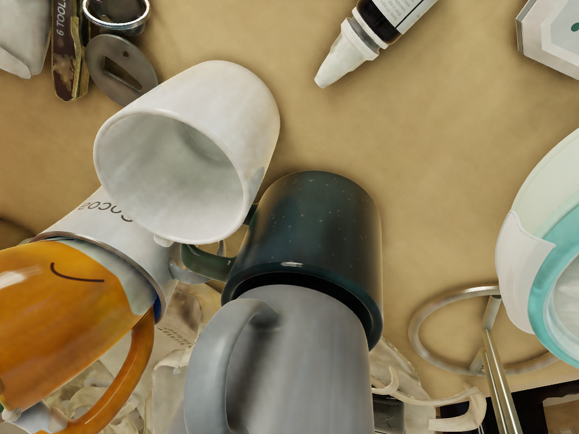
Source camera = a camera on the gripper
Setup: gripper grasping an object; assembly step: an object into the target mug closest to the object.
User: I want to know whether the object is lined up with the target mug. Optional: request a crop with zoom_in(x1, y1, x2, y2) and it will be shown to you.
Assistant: zoom_in(90, 120, 400, 430)
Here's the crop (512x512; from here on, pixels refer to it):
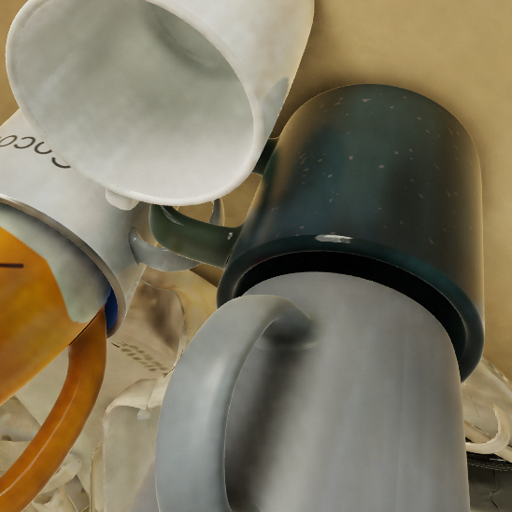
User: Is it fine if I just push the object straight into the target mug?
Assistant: Not yet. Shift the object 5 mm further from the camera. Then slide it straight in.
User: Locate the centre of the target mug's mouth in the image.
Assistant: (343, 336)
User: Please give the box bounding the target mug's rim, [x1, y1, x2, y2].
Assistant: [227, 252, 469, 401]
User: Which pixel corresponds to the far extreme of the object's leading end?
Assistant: (329, 399)
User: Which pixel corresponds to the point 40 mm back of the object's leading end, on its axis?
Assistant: (315, 468)
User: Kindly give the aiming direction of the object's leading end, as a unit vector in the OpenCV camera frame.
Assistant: [0.19, -0.62, 0.76]
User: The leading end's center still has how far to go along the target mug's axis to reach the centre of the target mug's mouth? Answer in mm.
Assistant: 7 mm
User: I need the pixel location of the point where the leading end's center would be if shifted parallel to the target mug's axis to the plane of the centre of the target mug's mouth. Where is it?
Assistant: (343, 326)
